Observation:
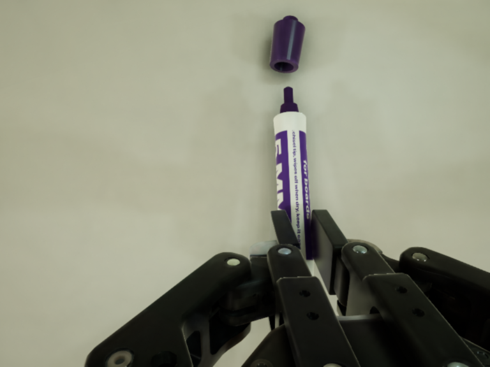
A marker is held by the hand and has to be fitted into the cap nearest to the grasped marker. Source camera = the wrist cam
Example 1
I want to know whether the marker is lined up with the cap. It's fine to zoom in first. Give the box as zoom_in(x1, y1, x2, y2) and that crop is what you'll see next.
zoom_in(210, 20, 350, 160)
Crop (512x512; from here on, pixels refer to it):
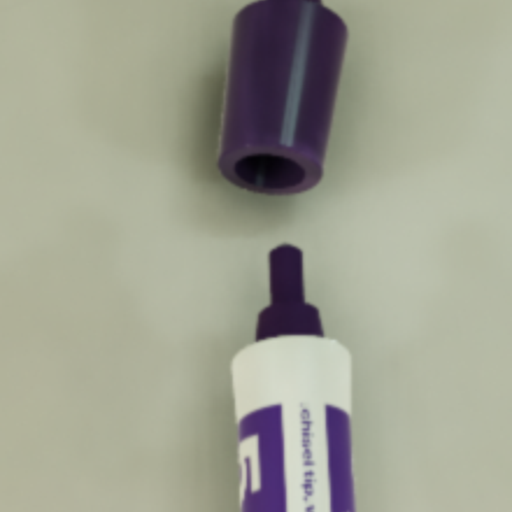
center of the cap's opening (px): [269, 171]
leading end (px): [284, 242]
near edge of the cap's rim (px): [271, 154]
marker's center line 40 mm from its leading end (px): [297, 496]
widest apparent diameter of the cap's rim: 72 px
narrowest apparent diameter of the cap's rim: 34 px
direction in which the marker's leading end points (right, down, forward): [-0.01, -0.97, 0.25]
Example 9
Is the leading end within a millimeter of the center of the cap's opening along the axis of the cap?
no
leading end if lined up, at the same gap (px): [256, 259]
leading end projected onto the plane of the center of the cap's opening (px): [297, 150]
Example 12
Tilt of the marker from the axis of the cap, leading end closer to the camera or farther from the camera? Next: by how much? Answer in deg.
farther, 6.4°
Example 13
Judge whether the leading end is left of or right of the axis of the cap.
right
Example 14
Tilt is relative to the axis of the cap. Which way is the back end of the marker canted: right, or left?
It's canted right.
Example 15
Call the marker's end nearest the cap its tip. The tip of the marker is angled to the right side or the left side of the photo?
It is angled to the left side.
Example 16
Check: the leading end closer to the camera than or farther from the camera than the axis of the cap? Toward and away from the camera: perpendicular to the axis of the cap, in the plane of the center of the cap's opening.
closer
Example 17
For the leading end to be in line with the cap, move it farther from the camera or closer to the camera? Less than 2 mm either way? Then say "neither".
farther
